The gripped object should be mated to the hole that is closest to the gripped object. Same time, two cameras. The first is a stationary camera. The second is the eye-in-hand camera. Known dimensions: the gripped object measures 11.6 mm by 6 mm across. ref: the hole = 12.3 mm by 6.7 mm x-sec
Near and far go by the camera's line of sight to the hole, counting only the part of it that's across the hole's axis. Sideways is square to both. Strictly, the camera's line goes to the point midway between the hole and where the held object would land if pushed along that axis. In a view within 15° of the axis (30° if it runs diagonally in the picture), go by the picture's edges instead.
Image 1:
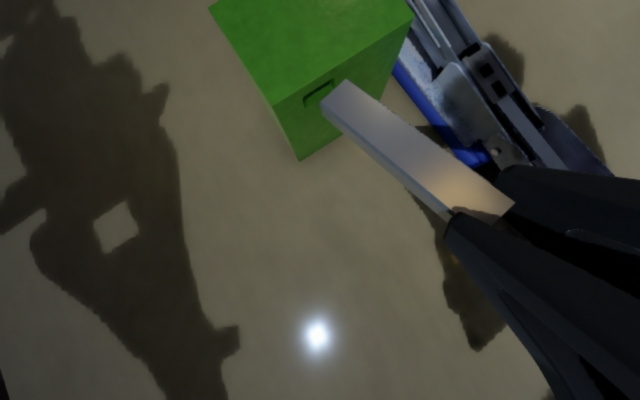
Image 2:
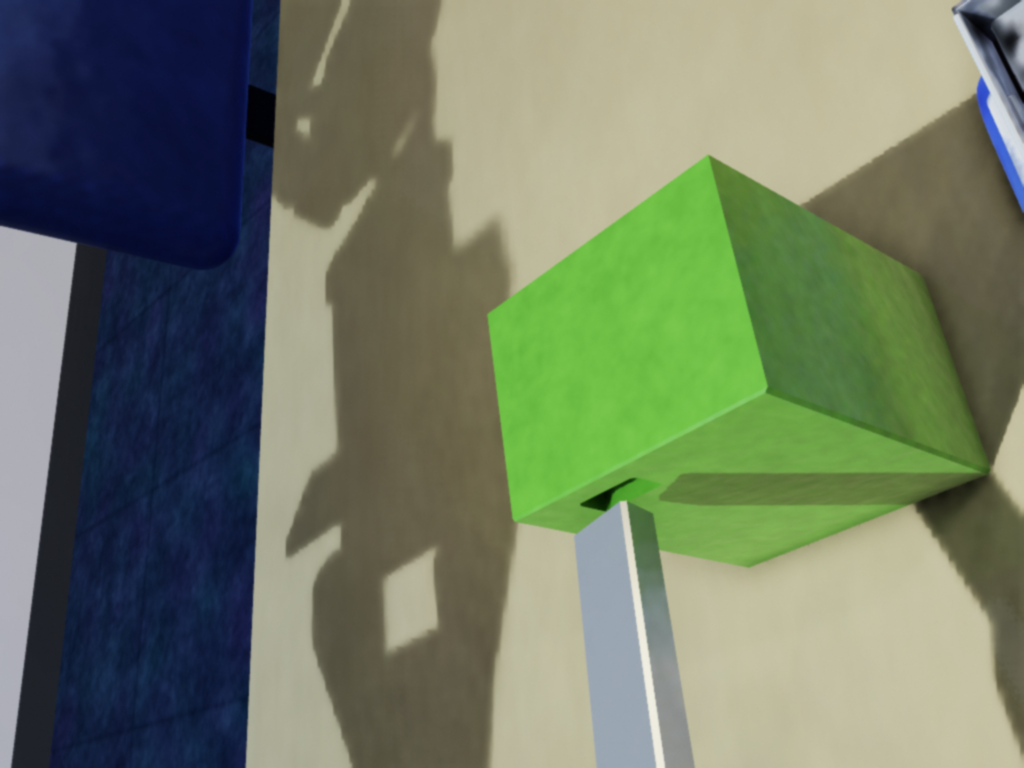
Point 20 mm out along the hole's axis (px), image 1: (352, 141)
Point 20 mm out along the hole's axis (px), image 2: (641, 621)
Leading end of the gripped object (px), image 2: (611, 526)
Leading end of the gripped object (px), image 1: (334, 97)
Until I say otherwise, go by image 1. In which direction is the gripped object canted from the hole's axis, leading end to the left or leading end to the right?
Left
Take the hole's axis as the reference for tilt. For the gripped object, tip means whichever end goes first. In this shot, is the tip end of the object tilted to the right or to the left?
It's tilted to the left.
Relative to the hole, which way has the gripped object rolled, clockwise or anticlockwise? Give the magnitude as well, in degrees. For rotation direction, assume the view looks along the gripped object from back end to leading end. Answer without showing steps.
Anticlockwise, 1°
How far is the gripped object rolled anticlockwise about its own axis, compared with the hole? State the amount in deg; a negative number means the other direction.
1
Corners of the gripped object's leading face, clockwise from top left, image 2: (570, 538), (623, 498), (653, 513), (600, 551)
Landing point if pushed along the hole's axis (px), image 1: (323, 80)
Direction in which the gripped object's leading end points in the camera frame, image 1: [-0.64, -0.68, 0.34]
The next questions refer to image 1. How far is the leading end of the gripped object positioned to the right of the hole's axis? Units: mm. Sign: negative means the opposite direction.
3.2
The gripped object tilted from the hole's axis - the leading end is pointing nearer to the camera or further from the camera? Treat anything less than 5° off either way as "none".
Further
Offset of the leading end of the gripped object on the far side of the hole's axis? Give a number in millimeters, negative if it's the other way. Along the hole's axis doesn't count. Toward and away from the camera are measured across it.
-4.4
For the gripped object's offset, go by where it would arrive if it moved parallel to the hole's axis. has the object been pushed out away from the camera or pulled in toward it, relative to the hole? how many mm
pulled in toward the camera, 4.4 mm
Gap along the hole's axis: 6.6 mm
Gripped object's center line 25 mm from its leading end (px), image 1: (396, 146)
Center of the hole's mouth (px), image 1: (319, 93)
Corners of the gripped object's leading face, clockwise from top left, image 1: (318, 103), (347, 77), (349, 91), (322, 115)
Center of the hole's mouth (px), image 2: (619, 494)
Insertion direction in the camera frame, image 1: [-0.54, -0.84, 0.11]
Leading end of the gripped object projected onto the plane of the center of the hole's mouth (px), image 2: (604, 485)
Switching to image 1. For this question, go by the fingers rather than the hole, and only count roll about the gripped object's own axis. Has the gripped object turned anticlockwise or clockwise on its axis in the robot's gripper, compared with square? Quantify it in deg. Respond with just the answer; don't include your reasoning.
Anticlockwise, 1°
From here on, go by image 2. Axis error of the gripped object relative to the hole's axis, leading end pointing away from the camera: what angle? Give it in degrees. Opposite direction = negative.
17
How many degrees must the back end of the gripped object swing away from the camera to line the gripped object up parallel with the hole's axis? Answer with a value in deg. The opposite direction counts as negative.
17
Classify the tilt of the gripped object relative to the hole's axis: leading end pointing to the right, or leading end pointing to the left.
Right
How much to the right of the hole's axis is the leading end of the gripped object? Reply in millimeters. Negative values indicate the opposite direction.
-2.0
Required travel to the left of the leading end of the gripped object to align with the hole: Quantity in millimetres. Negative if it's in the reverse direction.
-2.0
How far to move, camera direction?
5.1 mm away from the camera.
